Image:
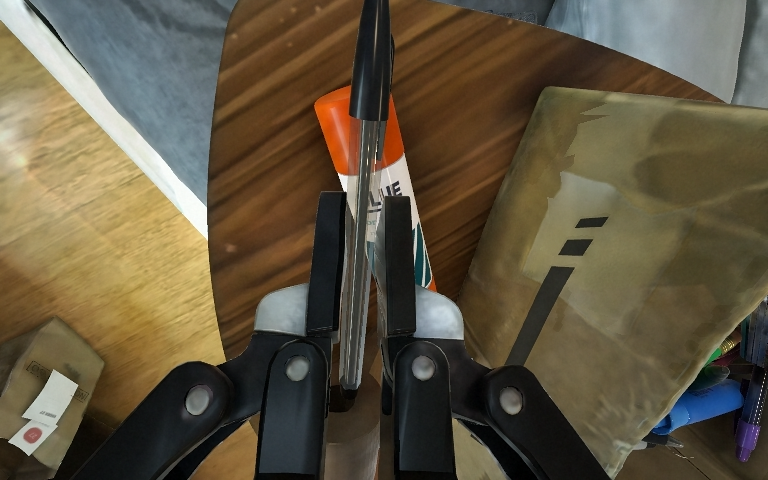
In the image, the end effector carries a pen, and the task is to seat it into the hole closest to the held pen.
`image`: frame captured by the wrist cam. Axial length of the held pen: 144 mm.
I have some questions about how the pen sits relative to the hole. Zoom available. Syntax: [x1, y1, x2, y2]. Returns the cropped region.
[310, 330, 410, 430]
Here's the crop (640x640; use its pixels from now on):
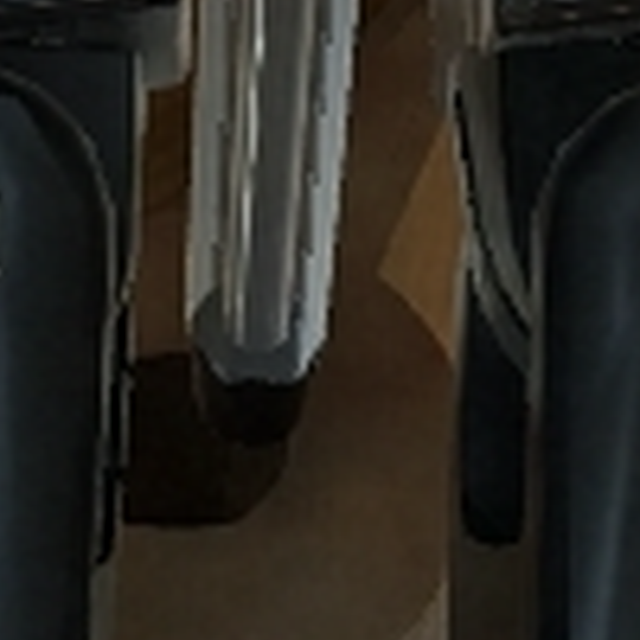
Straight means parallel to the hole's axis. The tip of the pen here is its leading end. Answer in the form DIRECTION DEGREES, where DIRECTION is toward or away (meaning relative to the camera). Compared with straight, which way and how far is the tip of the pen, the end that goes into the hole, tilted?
away 6.8
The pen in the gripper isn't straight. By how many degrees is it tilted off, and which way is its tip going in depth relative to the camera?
6.8°, tip away from the camera
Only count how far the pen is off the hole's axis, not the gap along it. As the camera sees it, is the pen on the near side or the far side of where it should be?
the far side
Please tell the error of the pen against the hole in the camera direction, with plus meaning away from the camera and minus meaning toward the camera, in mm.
+1 mm
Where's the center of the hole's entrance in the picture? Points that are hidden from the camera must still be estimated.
x=177, y=438
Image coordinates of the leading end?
x=249, y=410
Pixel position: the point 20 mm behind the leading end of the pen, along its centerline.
x=264, y=219
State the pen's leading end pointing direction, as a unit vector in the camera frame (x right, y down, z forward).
[-0.10, 0.83, 0.55]
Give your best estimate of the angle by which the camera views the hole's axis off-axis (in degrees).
39.1
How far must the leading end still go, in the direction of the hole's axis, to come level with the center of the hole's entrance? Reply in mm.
1 mm
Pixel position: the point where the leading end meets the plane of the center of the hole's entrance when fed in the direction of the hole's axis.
x=248, y=422
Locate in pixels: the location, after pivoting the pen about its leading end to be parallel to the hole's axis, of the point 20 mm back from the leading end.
x=264, y=189
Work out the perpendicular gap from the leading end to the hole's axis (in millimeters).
5
